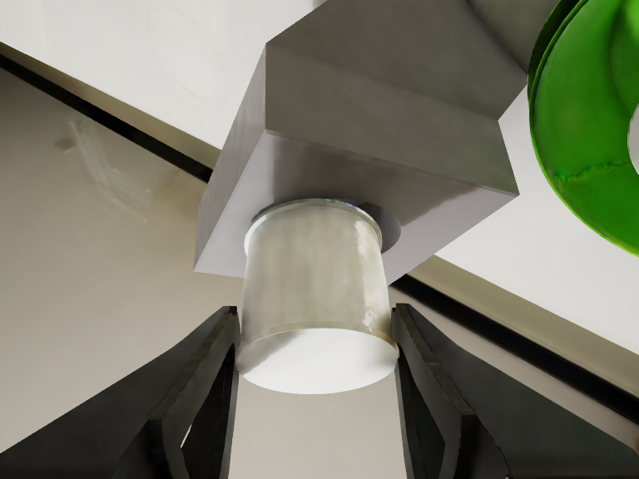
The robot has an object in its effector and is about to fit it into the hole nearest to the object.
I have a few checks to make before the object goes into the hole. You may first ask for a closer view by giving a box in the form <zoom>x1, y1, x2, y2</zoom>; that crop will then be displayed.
<zoom>90, 100, 430, 440</zoom>
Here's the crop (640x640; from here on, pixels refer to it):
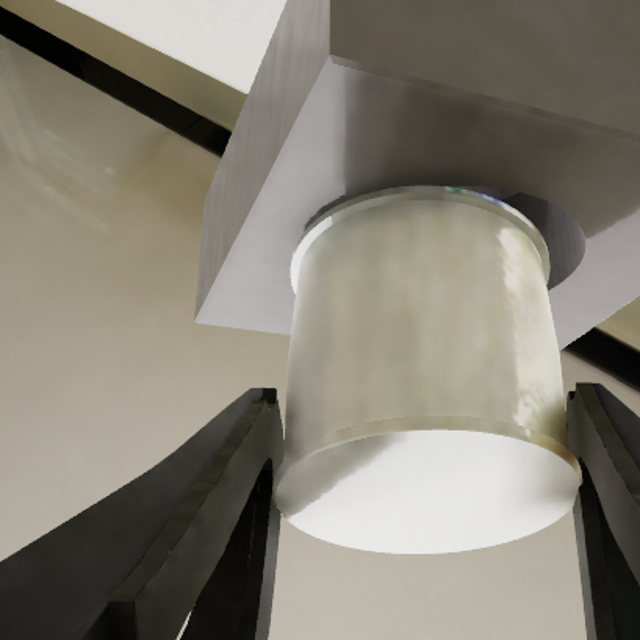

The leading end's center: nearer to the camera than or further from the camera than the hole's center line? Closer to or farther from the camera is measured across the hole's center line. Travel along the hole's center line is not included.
Nearer

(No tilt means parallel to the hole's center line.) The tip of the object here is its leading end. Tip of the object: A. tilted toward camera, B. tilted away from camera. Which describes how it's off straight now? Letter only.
B

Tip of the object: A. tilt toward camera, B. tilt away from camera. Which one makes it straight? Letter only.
A
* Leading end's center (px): [420, 271]
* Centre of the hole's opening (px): [450, 260]
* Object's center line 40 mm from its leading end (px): [427, 467]
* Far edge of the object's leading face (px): [425, 340]
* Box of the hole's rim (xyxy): [314, 186, 585, 316]
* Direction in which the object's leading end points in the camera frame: [-0.03, -0.79, 0.62]
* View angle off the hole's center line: 62 deg
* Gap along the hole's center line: 4.4 mm
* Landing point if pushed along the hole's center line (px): [419, 250]
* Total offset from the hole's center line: 7.3 mm
